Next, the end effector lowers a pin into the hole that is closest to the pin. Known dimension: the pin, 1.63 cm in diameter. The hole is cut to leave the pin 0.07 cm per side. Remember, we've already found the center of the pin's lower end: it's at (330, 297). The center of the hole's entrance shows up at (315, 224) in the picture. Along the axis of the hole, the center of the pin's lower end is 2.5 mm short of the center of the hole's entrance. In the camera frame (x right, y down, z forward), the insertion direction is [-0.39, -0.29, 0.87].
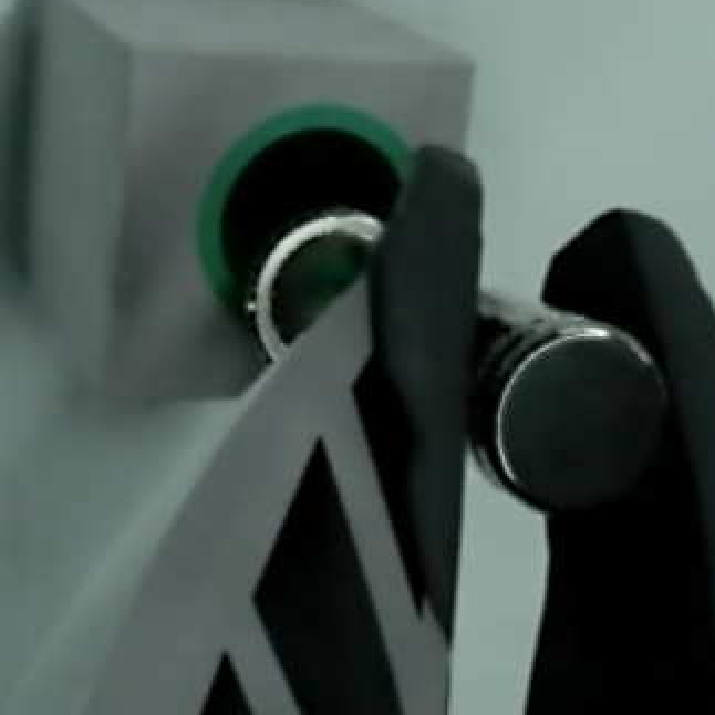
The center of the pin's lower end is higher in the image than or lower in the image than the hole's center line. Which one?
Lower
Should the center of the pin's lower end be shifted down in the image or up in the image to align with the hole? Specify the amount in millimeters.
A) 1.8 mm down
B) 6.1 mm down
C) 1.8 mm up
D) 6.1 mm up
D
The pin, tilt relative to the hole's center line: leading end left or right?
Right
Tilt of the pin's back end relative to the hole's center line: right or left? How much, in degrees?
Left, 5°
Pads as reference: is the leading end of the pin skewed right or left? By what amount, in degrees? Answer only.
Right, 1°
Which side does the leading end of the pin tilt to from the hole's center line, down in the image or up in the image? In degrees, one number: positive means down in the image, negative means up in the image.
12
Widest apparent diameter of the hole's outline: 198 px
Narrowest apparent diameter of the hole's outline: 178 px
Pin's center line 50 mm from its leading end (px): (530, 397)
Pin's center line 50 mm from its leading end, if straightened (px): (594, 536)
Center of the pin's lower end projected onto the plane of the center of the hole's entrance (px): (321, 288)
